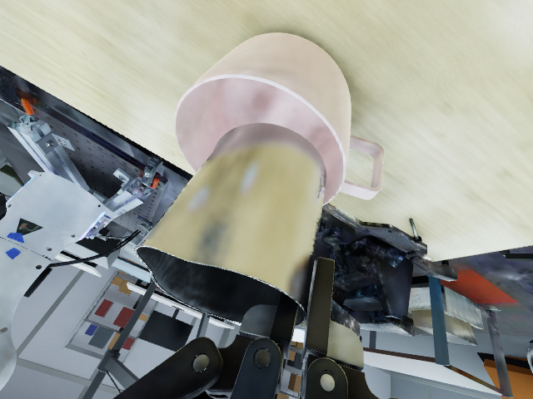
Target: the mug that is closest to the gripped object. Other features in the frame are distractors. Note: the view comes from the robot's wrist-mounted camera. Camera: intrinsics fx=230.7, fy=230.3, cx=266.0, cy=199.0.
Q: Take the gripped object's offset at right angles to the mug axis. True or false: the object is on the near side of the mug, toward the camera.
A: True

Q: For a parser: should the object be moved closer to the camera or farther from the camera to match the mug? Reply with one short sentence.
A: It should be moved farther from the camera.

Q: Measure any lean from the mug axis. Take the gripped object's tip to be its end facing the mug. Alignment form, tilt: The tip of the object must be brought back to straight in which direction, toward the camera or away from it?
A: The tip must be brought back 8° toward the camera.

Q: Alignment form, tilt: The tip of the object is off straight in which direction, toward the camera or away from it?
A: The tip is off straight by 8° away from the camera.

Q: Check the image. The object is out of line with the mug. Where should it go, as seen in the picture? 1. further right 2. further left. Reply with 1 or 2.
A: 2

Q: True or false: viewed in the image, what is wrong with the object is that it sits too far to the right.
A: True

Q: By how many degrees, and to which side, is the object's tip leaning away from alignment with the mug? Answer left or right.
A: 3 degrees, left

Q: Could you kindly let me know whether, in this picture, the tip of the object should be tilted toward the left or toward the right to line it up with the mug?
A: The tip should be tilted toward the right.
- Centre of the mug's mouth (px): x=254, y=163
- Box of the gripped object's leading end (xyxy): [214, 121, 325, 209]
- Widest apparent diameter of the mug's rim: 179 px
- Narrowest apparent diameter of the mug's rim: 119 px
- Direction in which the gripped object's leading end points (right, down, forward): [0.21, -0.73, 0.65]
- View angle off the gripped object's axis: 43°
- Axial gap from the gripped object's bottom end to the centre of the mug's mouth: 9.7 mm
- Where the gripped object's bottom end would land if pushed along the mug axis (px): x=272, y=163
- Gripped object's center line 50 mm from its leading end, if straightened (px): x=240, y=238
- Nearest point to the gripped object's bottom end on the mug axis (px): x=250, y=173
